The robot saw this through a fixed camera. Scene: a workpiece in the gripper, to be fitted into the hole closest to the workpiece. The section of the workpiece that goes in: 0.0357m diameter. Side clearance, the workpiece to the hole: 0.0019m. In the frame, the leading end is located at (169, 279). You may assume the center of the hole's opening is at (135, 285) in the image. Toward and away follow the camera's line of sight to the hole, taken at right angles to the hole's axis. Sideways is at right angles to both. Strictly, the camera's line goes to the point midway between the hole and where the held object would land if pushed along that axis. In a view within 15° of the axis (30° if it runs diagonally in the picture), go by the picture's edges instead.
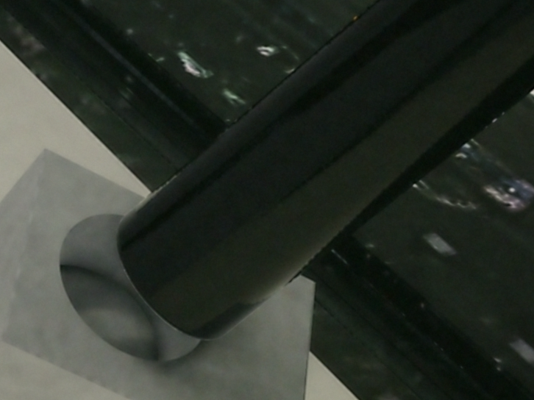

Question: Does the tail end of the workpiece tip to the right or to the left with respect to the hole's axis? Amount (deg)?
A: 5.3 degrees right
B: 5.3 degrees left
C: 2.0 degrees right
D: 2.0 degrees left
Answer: A
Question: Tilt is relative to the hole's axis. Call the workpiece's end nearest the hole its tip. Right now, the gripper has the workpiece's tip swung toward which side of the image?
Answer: Left
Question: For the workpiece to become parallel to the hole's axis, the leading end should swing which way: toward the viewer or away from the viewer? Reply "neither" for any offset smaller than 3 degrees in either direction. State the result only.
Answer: Away
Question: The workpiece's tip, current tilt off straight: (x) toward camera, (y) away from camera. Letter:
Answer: x
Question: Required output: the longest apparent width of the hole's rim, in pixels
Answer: 171
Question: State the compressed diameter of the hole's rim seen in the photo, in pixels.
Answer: 119
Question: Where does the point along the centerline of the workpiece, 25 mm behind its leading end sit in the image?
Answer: (246, 216)
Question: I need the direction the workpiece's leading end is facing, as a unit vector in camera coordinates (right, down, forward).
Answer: [-0.68, 0.58, 0.44]
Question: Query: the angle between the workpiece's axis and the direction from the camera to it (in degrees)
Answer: 62.0
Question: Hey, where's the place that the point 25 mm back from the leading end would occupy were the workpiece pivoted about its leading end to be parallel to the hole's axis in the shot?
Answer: (227, 220)
